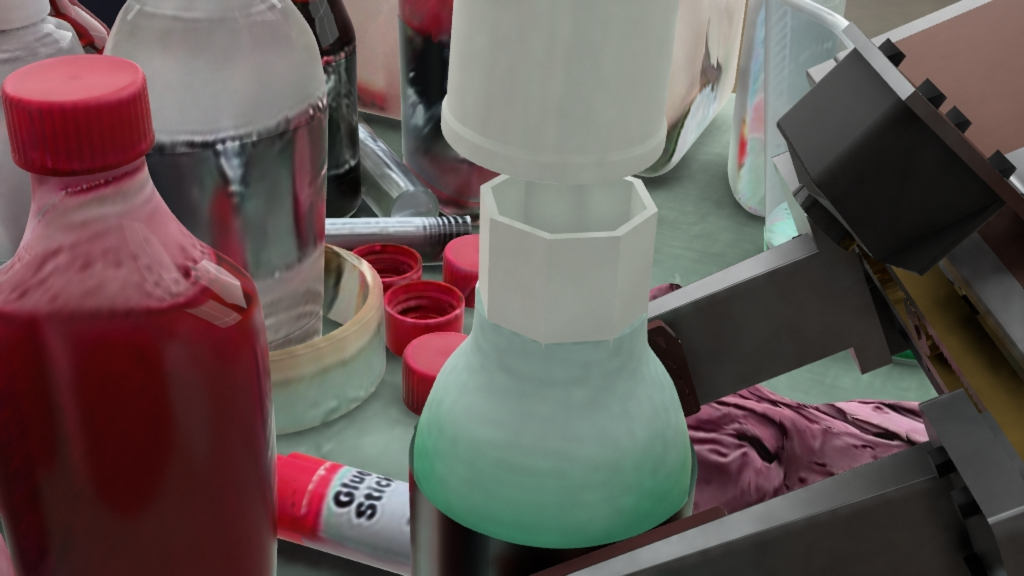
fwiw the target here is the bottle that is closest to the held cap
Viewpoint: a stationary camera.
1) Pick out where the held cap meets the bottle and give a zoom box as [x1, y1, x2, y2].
[340, 0, 730, 390]
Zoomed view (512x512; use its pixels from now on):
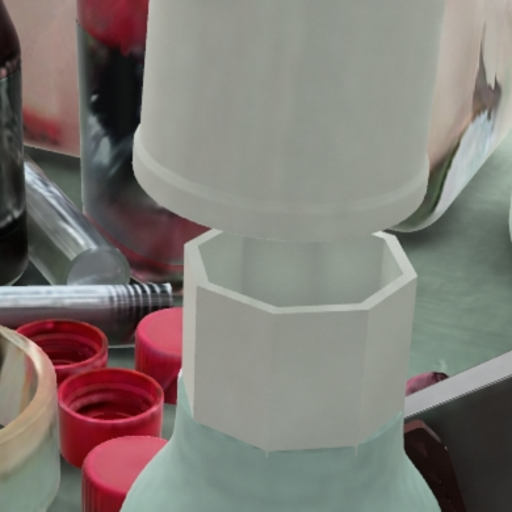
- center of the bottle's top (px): (299, 259)
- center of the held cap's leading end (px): (278, 183)
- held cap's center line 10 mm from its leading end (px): (287, 94)
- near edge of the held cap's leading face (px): (273, 250)
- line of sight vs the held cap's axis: 65°
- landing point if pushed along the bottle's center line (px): (274, 258)
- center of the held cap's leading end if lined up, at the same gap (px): (304, 184)

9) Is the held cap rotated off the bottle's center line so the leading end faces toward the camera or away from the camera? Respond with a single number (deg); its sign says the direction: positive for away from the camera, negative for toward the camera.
1
